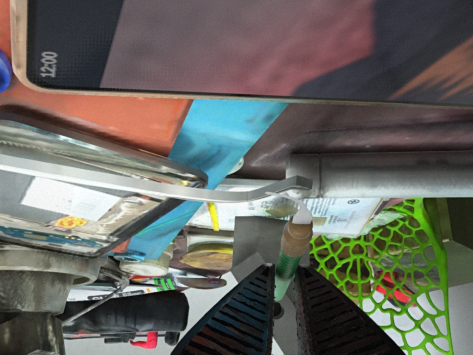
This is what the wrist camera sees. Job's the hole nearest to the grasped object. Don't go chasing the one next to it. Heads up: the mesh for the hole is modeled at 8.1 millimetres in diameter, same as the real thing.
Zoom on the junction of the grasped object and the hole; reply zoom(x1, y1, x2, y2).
zoom(250, 250, 350, 350)
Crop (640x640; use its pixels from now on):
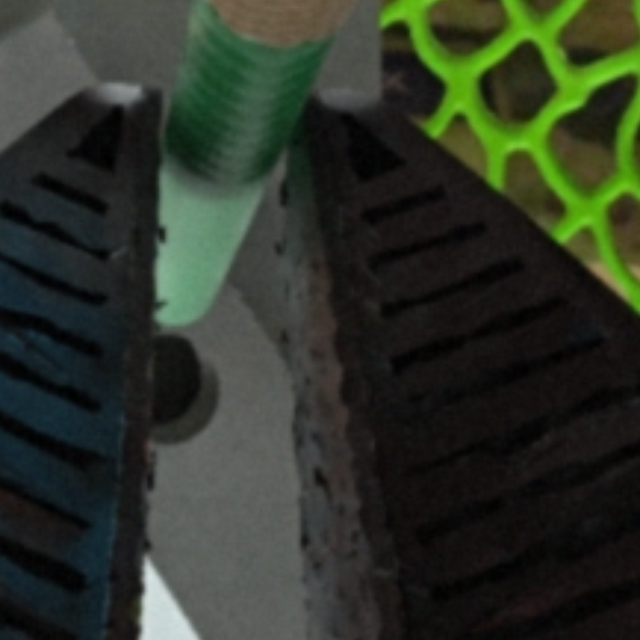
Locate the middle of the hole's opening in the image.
[166, 389]
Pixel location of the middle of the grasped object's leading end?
[174, 282]
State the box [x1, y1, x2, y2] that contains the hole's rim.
[113, 334, 219, 444]
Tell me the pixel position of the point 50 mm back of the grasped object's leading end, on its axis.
[206, 185]
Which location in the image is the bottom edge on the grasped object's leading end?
[175, 326]
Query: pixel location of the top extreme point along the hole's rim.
[165, 334]
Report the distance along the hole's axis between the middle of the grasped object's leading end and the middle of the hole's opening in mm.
Hard to tell from nearly end-on: roughly 0 to 20 mm. A look from the side would help.
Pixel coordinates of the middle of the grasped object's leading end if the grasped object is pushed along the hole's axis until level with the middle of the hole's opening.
[171, 281]
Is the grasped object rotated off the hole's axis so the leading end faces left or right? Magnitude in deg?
right, 0.7 deg
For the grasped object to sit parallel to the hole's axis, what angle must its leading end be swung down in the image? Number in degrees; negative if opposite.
-7.5
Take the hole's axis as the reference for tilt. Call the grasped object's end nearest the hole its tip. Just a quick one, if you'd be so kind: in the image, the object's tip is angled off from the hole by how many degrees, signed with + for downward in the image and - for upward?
+7.5°
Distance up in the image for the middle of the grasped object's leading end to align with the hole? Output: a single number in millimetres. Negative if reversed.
-8.0
